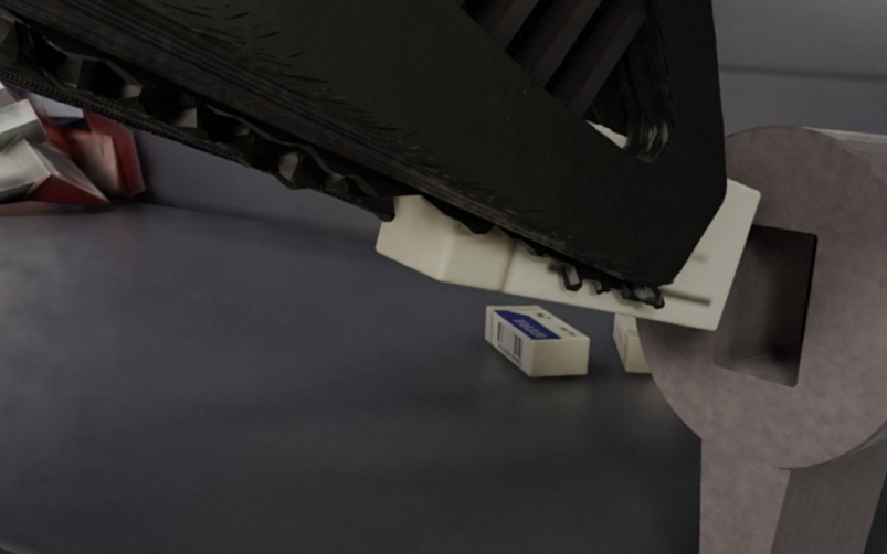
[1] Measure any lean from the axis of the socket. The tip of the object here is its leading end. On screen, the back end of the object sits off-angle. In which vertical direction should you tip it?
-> Down

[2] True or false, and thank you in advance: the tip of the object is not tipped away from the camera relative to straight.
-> False

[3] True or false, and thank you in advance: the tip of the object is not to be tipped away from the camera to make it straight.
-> True

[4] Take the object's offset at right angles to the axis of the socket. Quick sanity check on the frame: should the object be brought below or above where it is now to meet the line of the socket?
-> Below

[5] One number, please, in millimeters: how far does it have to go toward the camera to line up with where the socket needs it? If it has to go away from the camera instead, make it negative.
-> +1.8 mm

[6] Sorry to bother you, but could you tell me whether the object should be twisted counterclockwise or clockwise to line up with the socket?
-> Counterclockwise
